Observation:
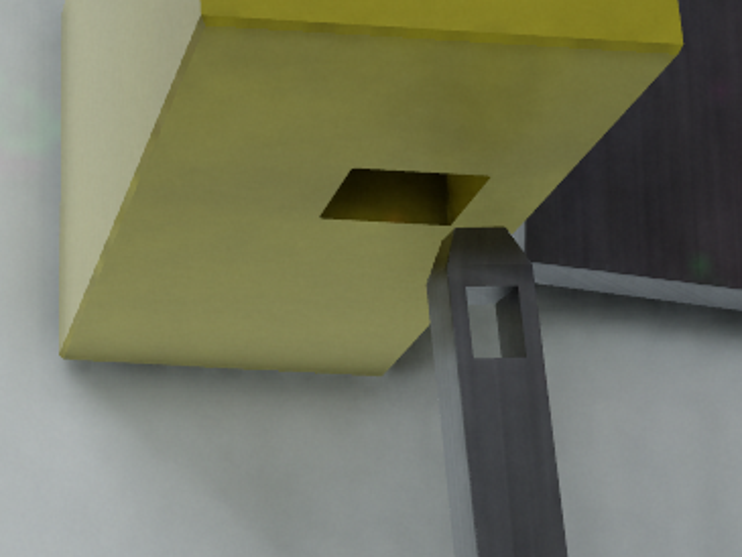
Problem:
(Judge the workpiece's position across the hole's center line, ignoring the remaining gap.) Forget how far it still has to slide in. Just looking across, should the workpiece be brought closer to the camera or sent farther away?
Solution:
farther away
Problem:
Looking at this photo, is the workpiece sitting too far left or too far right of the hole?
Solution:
It's sitting too far right.
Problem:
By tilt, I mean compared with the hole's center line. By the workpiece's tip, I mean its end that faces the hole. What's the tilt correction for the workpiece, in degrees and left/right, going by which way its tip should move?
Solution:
2° right
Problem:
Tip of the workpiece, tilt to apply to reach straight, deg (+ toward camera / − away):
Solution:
-7°
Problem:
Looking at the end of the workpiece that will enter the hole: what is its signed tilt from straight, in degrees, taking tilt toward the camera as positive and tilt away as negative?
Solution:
7°
